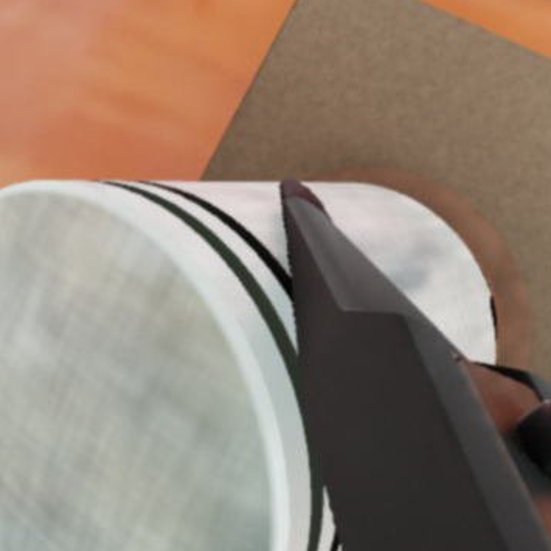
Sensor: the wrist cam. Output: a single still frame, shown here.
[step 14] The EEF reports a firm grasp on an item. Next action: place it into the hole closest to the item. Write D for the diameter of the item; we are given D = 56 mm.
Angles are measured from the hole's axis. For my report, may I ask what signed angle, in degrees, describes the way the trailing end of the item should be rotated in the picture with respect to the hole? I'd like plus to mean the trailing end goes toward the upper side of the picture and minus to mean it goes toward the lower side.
+7°
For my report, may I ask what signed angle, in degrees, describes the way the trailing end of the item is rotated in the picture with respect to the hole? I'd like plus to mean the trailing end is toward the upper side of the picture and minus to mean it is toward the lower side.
-7°
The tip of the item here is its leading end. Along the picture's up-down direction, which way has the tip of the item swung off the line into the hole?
Upward
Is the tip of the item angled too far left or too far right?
Too far right
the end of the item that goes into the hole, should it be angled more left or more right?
left
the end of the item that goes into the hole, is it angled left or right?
right
